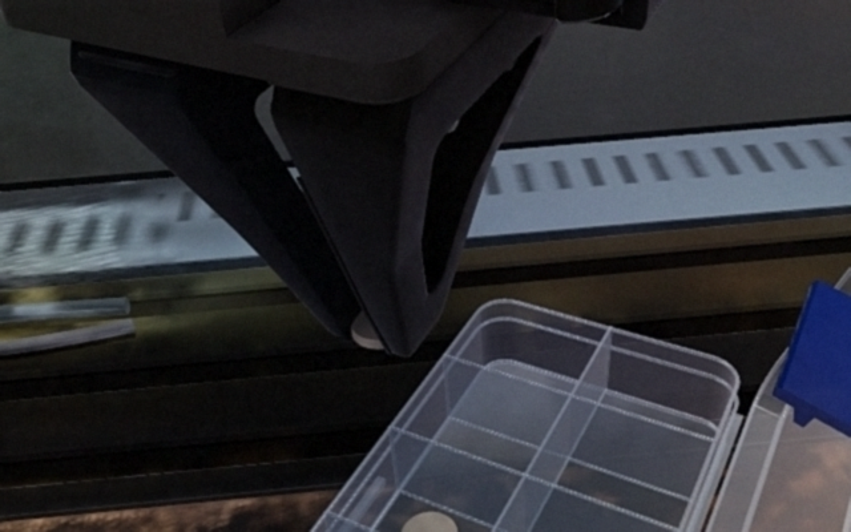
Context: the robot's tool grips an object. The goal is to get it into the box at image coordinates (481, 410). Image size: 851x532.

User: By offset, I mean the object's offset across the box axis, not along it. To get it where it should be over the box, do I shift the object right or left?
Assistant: right

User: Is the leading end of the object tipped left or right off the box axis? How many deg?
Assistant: 0°

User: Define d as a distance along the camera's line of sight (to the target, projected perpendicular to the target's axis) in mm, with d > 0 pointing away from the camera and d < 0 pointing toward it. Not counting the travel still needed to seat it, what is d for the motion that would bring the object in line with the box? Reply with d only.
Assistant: -3

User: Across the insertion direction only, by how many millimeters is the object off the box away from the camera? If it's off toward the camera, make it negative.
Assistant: +3 mm
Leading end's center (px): [381, 334]
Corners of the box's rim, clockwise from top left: [444, 356], [568, 395], [524, 473], [392, 426]
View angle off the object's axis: 50°
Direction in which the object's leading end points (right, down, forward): [0.06, 0.80, 0.59]
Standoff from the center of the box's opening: 20 mm
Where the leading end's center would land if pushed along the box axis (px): [389, 407]
